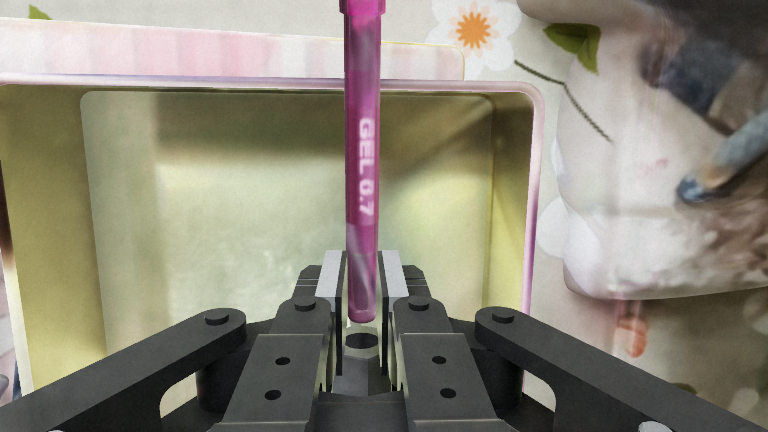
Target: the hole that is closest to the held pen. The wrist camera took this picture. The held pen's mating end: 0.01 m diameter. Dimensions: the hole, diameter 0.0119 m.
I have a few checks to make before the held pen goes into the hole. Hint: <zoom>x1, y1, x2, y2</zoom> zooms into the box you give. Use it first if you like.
<zoom>300, 190, 460, 350</zoom>
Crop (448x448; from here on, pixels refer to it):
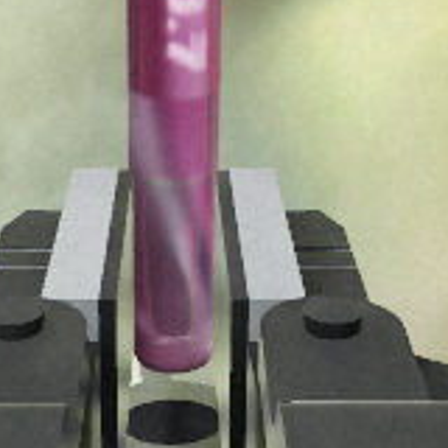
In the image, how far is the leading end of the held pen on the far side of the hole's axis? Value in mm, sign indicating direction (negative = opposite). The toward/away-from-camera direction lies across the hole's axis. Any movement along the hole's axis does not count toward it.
1.9
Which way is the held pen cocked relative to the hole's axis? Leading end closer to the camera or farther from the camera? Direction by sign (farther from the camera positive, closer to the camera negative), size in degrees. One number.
7
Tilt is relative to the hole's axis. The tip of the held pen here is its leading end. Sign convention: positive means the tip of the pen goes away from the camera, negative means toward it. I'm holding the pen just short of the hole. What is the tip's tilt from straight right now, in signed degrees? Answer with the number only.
7
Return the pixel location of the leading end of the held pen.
(173, 359)
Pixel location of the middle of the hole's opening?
(171, 421)
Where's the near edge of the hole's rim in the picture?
(171, 445)
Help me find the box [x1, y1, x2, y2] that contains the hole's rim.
[120, 399, 222, 445]
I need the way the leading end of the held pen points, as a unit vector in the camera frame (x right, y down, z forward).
[-0.02, 0.95, 0.32]
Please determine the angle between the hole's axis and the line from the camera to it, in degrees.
64 deg
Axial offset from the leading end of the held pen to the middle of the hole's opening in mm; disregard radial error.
6.9 mm
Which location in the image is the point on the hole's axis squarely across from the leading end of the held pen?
(171, 366)
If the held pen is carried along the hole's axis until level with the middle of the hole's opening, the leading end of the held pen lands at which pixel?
(173, 414)
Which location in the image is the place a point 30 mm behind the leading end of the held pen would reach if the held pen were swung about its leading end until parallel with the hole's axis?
(173, 108)
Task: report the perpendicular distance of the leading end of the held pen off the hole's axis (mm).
1.9 mm
